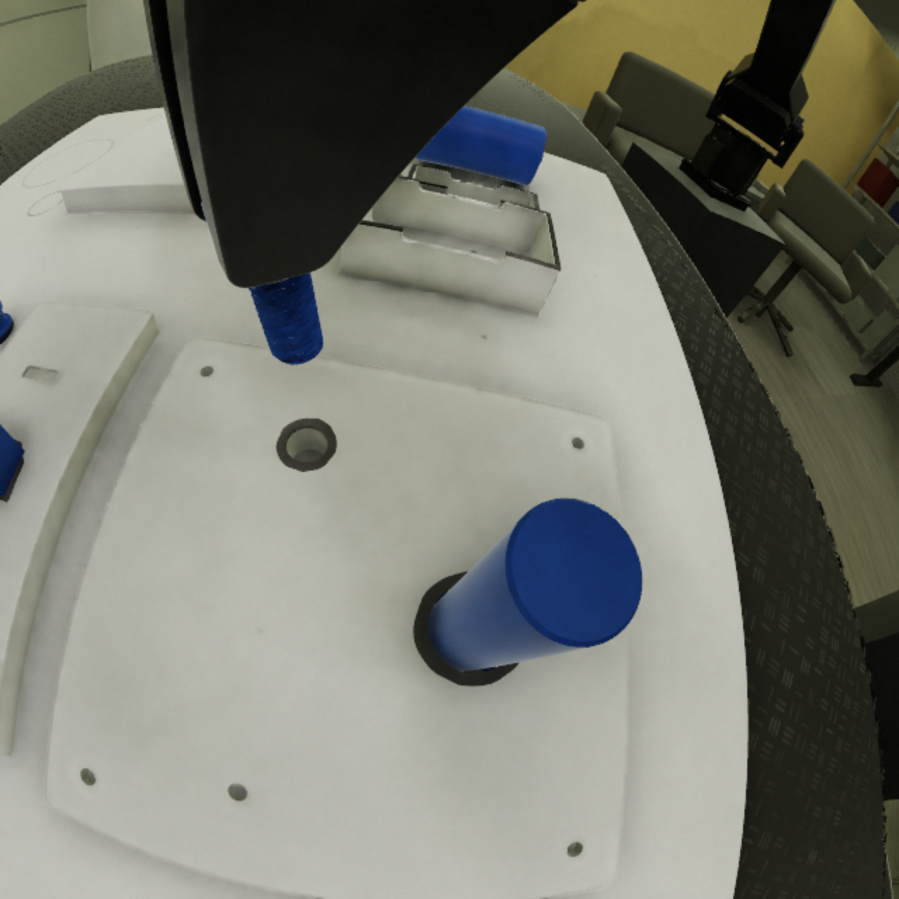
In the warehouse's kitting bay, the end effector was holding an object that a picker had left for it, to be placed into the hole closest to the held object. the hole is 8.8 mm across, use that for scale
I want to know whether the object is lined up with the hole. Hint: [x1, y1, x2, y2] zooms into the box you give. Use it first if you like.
[140, 230, 440, 530]
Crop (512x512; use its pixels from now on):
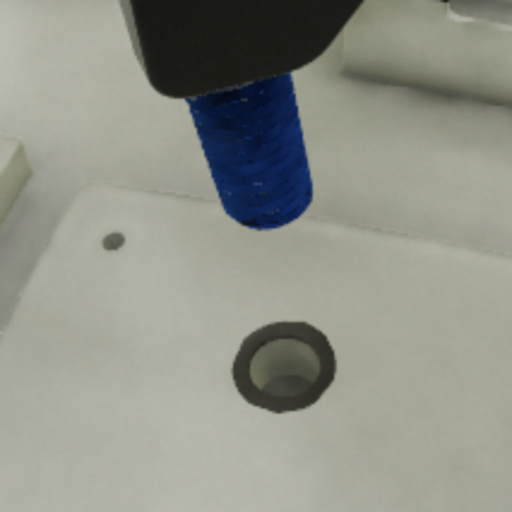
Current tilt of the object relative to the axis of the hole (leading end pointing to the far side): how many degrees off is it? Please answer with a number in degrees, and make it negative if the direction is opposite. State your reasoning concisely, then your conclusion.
If it were straight, the object would be seen about 44° from end-on
It's seen about 42° from end-on
Its back end leans 44 - 42 = 2° to the near side, so its leading end points to the far side
Final answer: 2
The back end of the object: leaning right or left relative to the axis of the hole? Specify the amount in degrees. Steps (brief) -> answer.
Leading end at x=267, y=195
10 mm back along its center line: x=246, y=115
If it were straight, that would be at x=262, y=109
The difference has a component of 16.8 px left
At about 12.45 px/mm, that's 16.8 / 12.45 = 1.3 mm
Its back end leans asin(1.3 / 10) = 7° that way, so its leading end points right
Final answer: Left, 7°
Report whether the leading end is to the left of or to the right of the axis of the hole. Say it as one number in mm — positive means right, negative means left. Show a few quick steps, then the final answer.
Leading end at x=267, y=195, hole at x=284, y=365
Gap along the axis ≈ 29.5 mm
Pushed straight in, it lands at x=283, y=365
Its miss has a component of 0.7 px left
Scale that way ≈ 8.16 px/mm
Offset = 0.7 / 8.16 = 0.1 mm
Final answer: -0.1
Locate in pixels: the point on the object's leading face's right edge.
x=313, y=186
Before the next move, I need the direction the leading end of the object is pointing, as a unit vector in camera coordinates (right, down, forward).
[-0.10, 0.44, 0.89]
